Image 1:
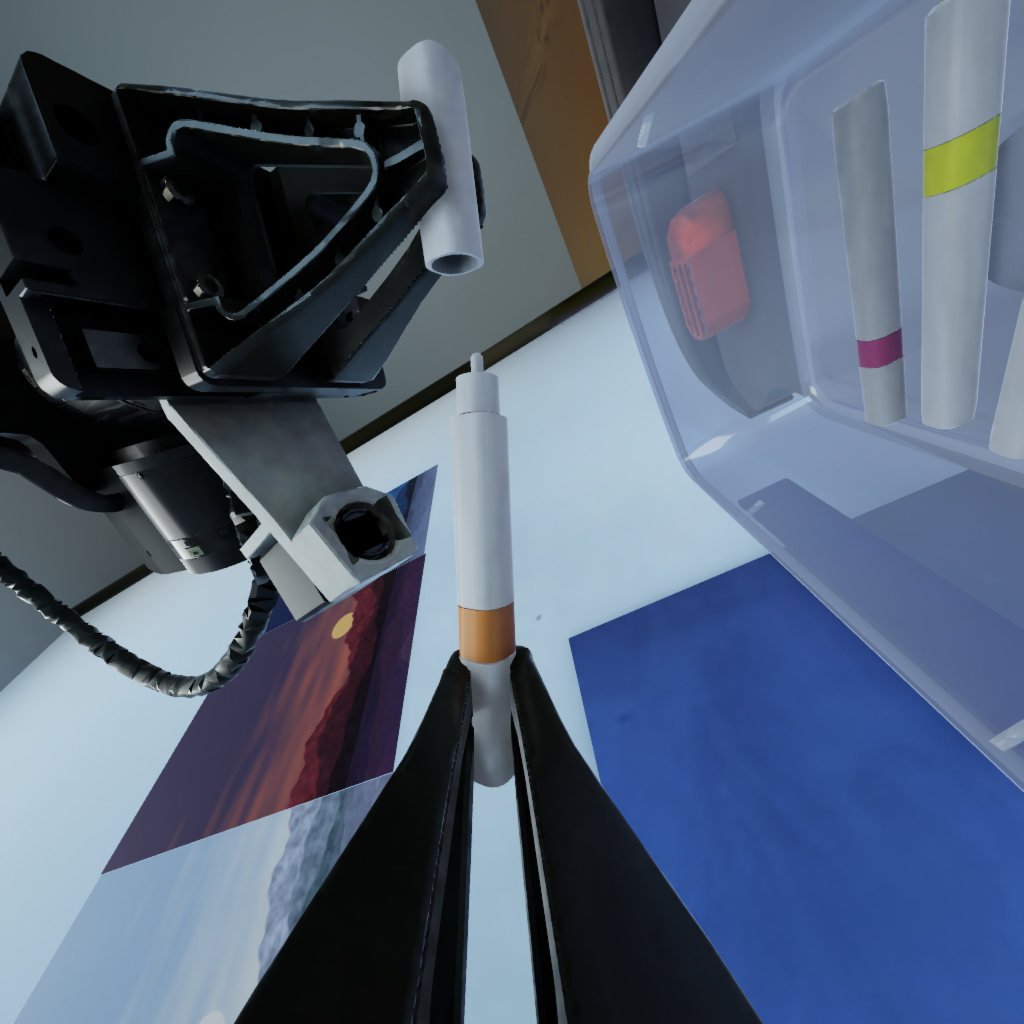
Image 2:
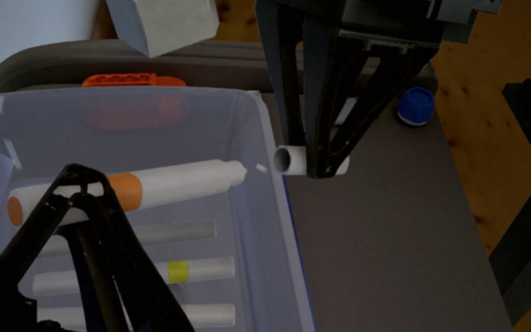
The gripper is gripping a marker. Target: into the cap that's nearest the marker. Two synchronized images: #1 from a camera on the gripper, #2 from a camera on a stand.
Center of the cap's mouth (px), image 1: (455, 264)
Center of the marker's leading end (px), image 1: (476, 352)
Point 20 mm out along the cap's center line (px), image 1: (467, 354)
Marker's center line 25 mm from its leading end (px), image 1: (480, 457)
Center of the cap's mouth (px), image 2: (282, 160)
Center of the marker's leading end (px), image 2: (246, 170)
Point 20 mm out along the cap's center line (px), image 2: (246, 159)
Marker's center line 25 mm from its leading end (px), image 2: (203, 178)
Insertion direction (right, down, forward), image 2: [0.79, 0.01, 0.61]
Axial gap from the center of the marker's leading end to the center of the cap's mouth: 20.5 mm
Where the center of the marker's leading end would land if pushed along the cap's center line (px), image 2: (283, 171)
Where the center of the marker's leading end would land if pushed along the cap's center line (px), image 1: (464, 255)
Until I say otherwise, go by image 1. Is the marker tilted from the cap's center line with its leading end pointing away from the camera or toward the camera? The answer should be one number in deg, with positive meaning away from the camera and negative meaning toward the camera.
12
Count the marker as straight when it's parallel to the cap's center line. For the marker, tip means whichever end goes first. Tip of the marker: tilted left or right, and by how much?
Right by 5°
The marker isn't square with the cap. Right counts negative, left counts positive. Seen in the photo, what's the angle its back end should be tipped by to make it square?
-5°
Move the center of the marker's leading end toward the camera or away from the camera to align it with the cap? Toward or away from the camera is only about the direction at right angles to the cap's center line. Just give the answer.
Away
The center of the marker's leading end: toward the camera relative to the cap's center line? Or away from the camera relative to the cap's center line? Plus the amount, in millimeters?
Toward, 4.5 mm
